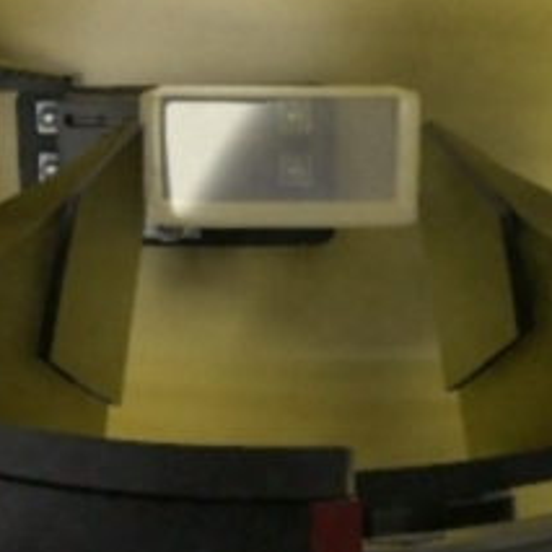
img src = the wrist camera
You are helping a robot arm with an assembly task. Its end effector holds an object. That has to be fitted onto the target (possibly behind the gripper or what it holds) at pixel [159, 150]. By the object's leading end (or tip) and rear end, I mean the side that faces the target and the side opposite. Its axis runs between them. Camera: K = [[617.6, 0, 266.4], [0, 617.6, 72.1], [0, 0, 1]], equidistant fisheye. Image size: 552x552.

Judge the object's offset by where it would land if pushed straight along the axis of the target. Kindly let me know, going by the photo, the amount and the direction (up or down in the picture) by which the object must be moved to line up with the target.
Down, 1.6 mm
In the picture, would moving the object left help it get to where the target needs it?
Yes
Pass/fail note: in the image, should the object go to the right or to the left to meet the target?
To the left
